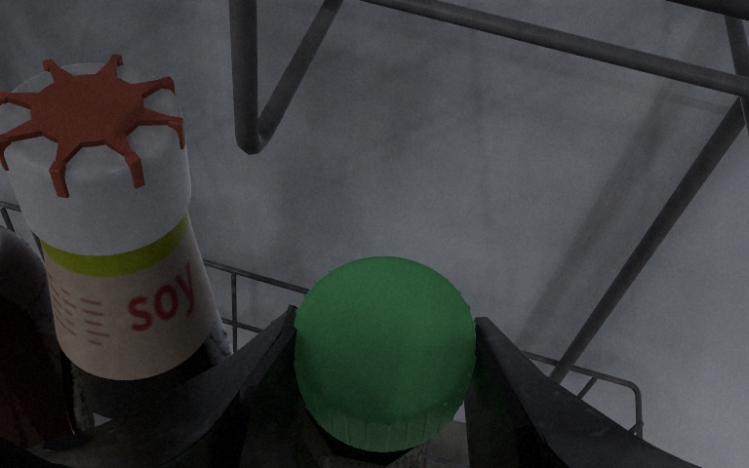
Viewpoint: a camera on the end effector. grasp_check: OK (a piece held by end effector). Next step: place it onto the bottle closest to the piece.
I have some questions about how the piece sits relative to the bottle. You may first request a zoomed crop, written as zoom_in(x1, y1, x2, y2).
zoom_in(270, 198, 540, 468)
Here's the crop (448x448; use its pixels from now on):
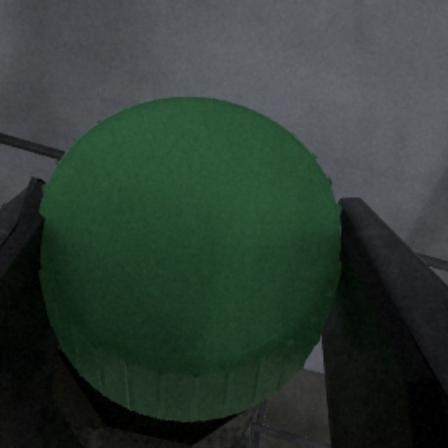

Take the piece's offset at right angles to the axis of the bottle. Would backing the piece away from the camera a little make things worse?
No

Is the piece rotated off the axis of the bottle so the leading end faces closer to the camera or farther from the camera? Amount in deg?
Farther, 6.2°

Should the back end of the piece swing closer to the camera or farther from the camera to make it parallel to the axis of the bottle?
Farther

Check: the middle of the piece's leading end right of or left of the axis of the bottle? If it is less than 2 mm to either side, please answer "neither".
neither

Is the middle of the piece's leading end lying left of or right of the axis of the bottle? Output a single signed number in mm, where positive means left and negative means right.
-0.3

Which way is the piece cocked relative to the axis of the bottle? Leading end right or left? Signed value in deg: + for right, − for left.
5.9

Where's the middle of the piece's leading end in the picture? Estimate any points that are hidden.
[186, 282]

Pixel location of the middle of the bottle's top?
[168, 338]

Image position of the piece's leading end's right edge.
[327, 318]

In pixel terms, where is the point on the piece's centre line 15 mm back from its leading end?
[188, 228]

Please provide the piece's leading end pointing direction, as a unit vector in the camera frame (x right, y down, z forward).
[-0.01, 0.59, 0.81]

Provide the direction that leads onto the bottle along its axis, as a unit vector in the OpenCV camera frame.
[-0.13, 0.64, 0.75]

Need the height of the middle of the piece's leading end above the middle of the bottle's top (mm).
18.0 mm

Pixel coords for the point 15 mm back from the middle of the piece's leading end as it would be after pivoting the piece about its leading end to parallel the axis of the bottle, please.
[204, 220]

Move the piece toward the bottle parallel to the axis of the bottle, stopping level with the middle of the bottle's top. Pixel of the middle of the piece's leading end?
[168, 343]
